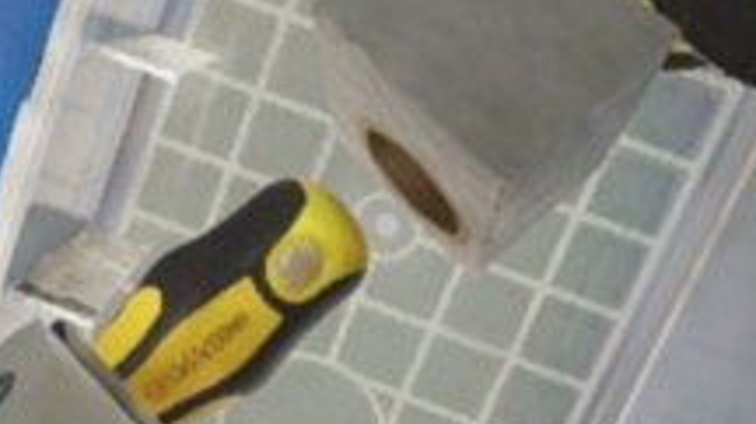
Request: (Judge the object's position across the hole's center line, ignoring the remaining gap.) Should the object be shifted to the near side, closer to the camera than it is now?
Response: No

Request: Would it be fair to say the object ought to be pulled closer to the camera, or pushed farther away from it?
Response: pushed

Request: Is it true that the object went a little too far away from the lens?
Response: No

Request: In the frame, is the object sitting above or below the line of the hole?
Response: Above

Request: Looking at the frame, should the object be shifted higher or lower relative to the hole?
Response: Lower

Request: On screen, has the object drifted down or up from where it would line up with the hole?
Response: Up
